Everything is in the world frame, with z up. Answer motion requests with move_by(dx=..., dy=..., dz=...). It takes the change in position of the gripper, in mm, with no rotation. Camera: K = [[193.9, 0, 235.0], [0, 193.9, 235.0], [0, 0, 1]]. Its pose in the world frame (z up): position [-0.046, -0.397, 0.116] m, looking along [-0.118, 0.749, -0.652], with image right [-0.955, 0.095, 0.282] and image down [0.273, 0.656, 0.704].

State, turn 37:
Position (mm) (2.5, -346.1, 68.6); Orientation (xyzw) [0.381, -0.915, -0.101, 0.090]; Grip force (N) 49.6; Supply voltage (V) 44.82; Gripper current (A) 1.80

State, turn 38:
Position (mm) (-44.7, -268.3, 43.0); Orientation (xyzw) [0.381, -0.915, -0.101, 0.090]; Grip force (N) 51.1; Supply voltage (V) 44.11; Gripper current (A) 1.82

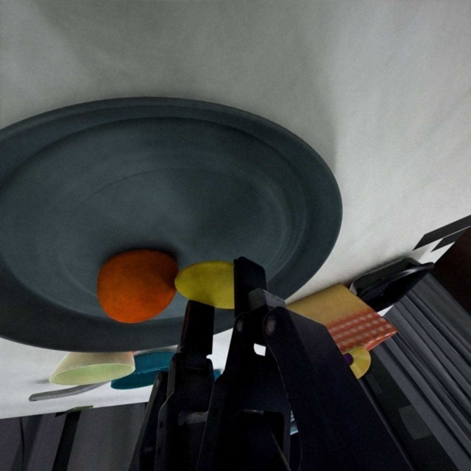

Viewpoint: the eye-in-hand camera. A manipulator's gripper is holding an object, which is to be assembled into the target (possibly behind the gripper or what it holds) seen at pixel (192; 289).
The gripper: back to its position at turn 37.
move_by(dx=47.2, dy=-77.8, dz=25.6)
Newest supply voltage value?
44.11 V
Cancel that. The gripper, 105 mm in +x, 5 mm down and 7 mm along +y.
move_by(dx=105.0, dy=7.0, dz=-5.0)
